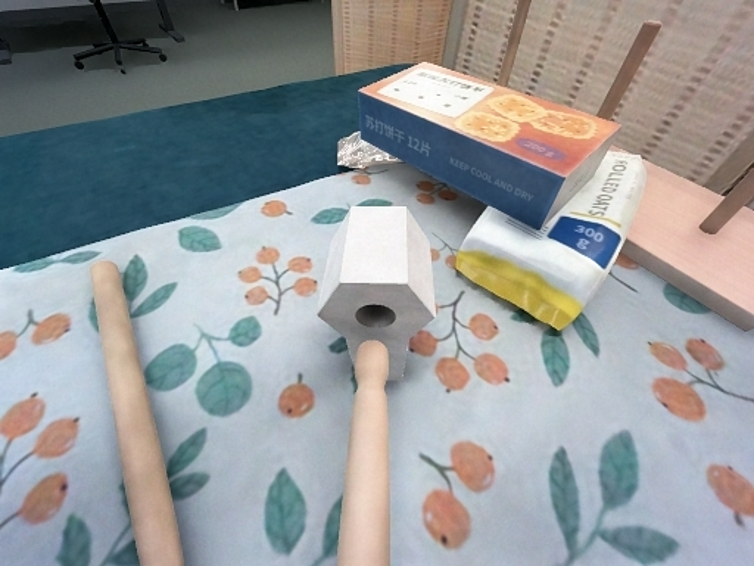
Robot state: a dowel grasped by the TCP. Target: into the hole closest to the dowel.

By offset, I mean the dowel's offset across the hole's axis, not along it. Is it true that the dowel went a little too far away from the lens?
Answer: Yes

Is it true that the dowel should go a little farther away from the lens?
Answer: No
